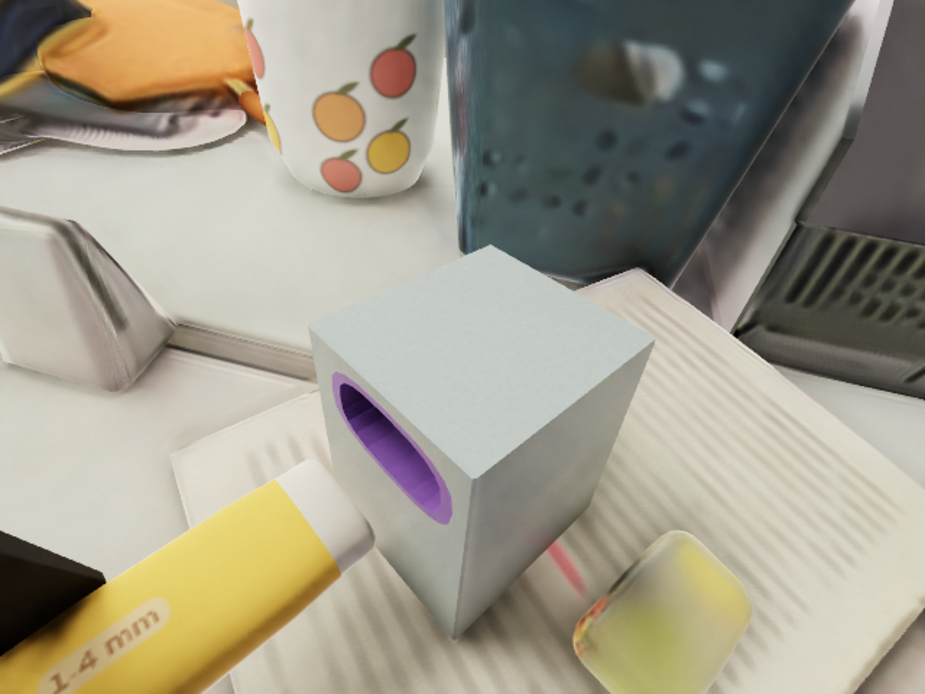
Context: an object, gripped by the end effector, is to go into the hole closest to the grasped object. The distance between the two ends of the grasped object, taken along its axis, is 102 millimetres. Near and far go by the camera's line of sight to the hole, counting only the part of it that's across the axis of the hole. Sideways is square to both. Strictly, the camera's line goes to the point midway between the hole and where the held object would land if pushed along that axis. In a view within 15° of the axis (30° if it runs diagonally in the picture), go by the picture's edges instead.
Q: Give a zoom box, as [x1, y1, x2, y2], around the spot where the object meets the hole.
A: [30, 124, 600, 694]
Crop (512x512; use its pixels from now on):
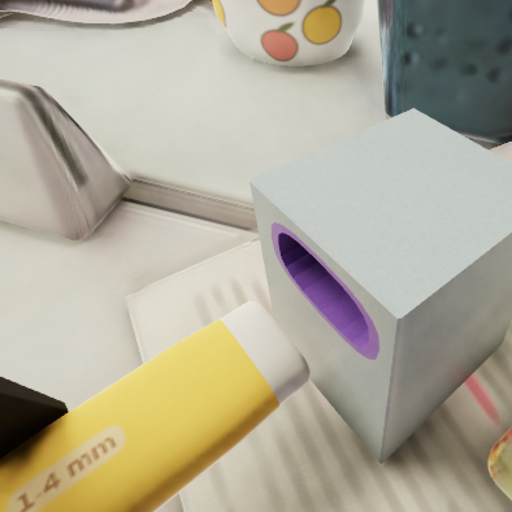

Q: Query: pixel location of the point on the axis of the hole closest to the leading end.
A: (291, 306)

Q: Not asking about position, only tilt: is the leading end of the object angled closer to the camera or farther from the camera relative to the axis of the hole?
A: closer

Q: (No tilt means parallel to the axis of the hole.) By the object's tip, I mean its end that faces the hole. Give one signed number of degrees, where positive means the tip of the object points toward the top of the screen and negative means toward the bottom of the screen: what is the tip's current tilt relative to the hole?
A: 2.0

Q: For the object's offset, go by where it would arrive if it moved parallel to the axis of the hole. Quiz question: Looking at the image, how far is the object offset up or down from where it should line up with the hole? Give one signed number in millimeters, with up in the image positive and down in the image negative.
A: -4.5 mm

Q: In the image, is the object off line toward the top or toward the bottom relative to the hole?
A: Toward the bottom

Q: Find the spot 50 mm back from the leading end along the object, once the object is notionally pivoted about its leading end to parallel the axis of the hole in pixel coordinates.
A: (50, 492)

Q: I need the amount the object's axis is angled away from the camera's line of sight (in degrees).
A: 80.0 degrees

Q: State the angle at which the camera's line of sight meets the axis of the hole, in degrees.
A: 69.6 degrees

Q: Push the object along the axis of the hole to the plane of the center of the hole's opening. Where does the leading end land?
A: (308, 318)

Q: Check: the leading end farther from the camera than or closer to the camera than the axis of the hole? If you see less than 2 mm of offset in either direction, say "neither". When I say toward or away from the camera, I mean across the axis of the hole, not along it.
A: farther

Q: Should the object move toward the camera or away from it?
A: toward

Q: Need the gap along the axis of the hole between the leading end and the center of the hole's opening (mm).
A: 7.6 mm

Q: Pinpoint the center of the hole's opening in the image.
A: (320, 288)

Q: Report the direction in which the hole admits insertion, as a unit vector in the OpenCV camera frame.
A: [0.73, -0.41, 0.55]

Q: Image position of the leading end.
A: (282, 336)
